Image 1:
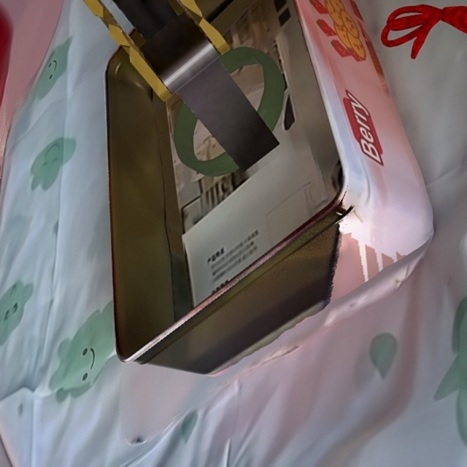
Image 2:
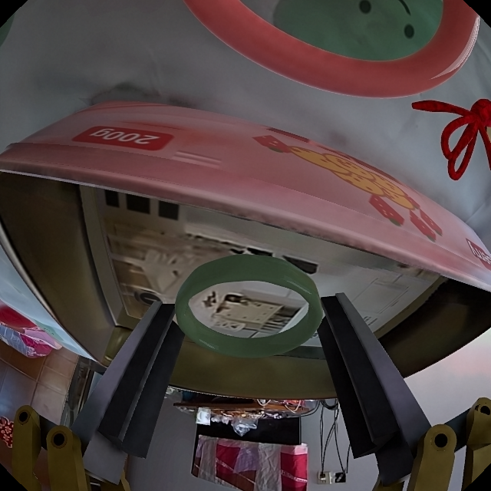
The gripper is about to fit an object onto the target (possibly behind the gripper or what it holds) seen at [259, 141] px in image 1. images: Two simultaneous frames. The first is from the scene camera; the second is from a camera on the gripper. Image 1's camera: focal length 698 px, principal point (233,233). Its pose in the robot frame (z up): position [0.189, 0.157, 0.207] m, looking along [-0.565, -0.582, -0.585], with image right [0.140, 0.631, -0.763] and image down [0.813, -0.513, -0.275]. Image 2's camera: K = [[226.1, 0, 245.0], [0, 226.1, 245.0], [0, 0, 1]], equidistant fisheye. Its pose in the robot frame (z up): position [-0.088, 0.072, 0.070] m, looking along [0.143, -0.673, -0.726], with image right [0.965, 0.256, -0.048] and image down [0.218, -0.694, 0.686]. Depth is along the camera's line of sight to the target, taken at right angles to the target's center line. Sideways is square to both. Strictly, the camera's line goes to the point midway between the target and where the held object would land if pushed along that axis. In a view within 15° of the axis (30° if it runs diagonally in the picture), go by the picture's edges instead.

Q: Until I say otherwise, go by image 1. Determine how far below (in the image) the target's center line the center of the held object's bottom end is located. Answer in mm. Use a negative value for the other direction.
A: -5.7
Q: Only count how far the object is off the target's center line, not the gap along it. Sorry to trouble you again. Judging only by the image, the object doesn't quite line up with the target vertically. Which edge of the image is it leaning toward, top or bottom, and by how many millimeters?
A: Top, 5.7 mm
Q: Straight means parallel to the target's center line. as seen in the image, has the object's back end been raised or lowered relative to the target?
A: it's been raised.
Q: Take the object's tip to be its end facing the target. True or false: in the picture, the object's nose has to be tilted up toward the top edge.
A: True
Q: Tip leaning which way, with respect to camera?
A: Away from the camera.
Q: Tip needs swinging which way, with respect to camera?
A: Toward the camera.
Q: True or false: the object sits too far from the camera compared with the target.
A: True
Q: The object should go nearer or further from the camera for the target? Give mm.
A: Nearer, 17.4 mm.
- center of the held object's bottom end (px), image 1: (235,117)
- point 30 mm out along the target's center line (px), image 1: (213,119)
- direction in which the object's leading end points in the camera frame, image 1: [0.68, 0.35, 0.64]
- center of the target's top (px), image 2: (285,292)
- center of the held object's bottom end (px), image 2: (248,306)
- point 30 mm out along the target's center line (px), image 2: (288,346)
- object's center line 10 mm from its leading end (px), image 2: (248,323)
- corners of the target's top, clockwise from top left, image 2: (88,111), (474,238), (348,349), (127,315)
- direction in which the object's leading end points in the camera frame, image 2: [0.03, -0.59, 0.80]
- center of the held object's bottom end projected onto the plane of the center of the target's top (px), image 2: (249,292)
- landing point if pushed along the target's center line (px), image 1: (247,123)
